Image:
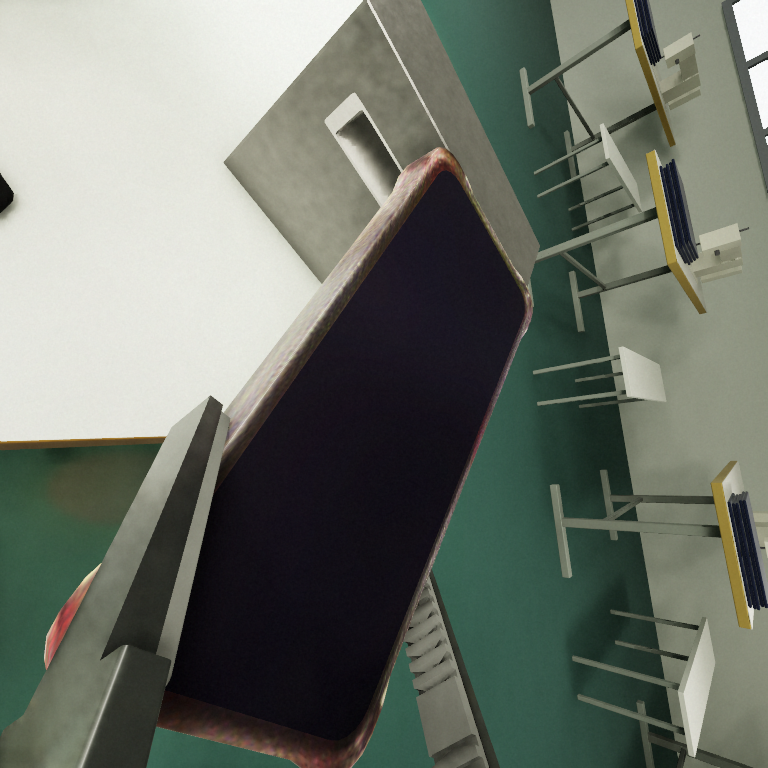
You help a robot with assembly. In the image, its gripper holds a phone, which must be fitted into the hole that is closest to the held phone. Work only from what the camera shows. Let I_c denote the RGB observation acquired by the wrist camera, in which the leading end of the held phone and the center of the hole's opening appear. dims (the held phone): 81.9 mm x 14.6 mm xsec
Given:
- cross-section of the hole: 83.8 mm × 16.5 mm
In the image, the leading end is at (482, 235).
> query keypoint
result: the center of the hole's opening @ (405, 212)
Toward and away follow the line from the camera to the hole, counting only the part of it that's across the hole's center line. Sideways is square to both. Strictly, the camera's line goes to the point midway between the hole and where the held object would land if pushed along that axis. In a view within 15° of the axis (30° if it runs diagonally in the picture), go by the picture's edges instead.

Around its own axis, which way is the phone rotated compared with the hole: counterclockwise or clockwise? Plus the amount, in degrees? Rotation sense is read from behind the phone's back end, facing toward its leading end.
1.3 degrees clockwise

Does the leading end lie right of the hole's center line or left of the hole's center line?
right

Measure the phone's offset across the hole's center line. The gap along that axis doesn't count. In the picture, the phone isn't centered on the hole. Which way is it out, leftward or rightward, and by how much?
Rightward, 33.0 mm

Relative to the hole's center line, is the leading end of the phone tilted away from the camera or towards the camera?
towards

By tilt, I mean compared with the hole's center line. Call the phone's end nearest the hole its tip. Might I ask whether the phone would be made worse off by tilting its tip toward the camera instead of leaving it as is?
Yes
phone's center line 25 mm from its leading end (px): (461, 274)
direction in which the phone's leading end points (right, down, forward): [0.43, -0.77, 0.47]
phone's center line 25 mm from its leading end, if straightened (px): (466, 267)
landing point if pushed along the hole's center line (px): (485, 229)
